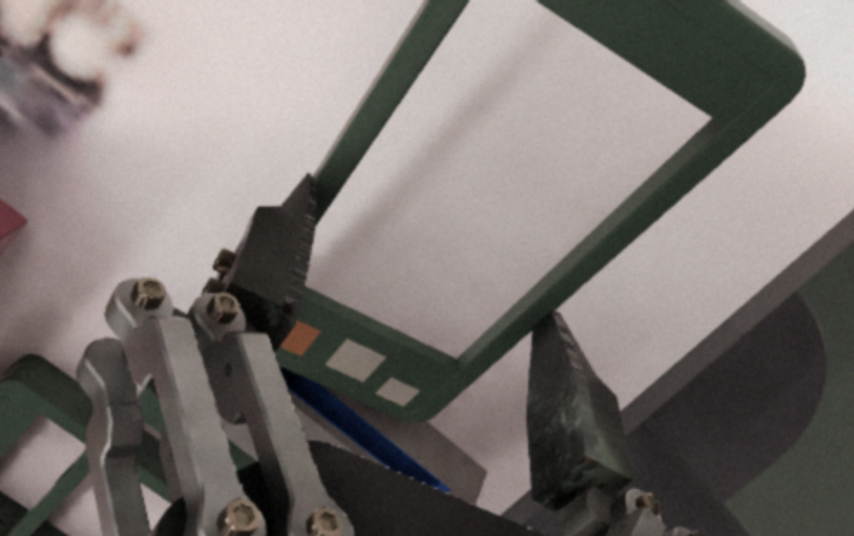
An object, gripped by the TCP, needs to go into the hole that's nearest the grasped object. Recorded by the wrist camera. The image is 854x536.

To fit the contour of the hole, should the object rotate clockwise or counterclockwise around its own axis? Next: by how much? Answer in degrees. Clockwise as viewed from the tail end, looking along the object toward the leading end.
Clockwise, 11°

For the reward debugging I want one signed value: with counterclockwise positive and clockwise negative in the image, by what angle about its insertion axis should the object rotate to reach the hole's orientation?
-11°

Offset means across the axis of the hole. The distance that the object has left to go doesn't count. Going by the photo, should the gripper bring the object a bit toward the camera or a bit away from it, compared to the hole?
A bit away from the camera, 6.1 mm.

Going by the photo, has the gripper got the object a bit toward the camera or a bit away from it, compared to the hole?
A bit toward the camera, 6.1 mm.

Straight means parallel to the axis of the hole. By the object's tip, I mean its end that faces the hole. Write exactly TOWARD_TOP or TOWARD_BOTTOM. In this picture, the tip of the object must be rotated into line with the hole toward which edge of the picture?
TOWARD_TOP

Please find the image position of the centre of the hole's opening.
[354, 426]

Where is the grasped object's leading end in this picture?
[323, 378]

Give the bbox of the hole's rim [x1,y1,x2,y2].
[260, 347, 439, 501]

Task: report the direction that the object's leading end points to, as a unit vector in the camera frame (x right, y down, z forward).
[-0.51, 0.57, 0.64]

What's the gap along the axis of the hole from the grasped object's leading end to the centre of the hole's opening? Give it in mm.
5.0 mm

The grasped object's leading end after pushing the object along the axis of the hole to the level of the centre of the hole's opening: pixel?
[316, 382]

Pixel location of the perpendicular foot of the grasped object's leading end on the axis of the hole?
[362, 422]
